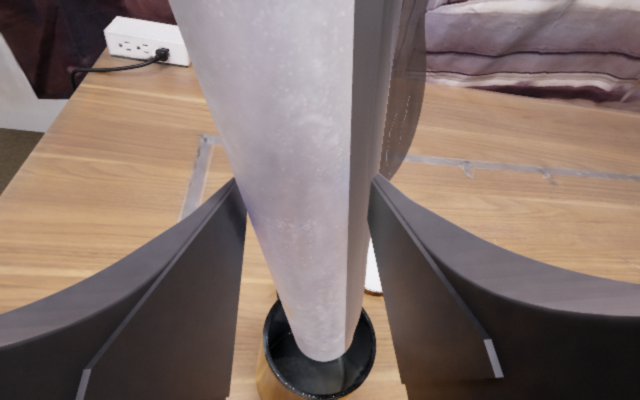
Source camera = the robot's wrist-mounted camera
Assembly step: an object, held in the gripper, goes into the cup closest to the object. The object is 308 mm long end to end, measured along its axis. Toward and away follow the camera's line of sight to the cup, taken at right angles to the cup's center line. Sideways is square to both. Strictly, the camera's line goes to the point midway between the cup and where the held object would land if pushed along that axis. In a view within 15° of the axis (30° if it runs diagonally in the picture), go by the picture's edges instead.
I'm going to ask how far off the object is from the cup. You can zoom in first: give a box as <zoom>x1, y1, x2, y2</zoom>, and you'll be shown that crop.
<zoom>170, 90, 480, 400</zoom>
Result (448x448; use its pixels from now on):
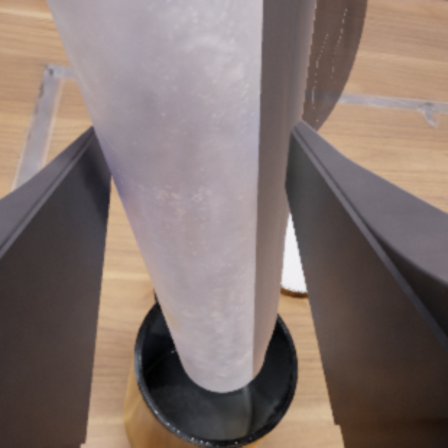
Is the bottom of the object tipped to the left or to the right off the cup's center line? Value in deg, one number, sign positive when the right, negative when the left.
9.5
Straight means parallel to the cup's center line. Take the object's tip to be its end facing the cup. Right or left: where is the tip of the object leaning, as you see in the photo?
right
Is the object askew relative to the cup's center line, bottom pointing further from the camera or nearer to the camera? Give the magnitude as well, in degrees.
Further, 10.6°
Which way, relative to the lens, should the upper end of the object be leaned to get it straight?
Away from the lens
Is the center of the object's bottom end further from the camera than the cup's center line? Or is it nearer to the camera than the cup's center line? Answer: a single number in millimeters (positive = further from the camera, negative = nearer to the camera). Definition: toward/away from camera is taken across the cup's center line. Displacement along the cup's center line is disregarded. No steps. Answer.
0.0
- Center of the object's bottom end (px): [222, 347]
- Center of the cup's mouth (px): [218, 354]
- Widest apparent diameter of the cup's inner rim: 160 px
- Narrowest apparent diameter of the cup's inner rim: 148 px
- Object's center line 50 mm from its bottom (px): [218, 313]
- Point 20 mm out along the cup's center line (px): [225, 340]
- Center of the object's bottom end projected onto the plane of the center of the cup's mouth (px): [218, 354]
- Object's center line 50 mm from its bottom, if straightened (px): [243, 305]
